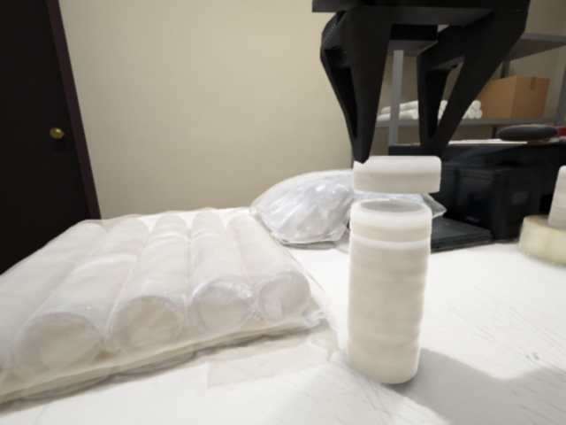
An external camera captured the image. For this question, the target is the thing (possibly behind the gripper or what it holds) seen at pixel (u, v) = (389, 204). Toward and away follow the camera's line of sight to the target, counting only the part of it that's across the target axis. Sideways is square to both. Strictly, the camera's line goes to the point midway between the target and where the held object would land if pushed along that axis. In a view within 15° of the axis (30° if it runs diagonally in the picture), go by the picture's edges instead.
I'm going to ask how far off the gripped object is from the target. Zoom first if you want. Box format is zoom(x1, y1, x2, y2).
zoom(320, 110, 460, 250)
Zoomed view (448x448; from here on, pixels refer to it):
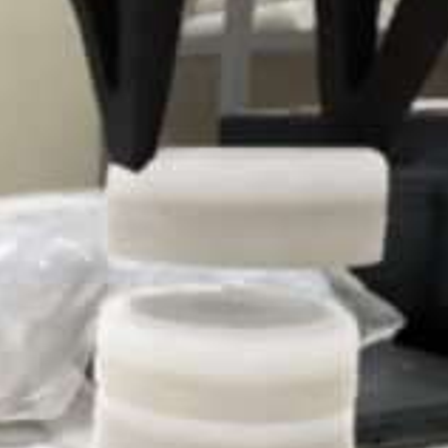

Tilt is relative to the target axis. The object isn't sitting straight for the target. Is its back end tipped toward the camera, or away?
Away

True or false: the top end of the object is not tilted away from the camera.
False

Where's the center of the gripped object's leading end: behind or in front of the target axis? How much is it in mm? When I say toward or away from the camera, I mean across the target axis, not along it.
Hard to tell from this view: somewhere between 10 mm in front and 3 mm behind. A closer look or another angle would help.
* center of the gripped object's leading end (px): (234, 251)
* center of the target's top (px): (223, 304)
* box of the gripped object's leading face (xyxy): [102, 238, 381, 269]
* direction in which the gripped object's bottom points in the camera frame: [0.01, 0.98, 0.20]
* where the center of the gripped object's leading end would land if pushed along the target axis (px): (230, 309)
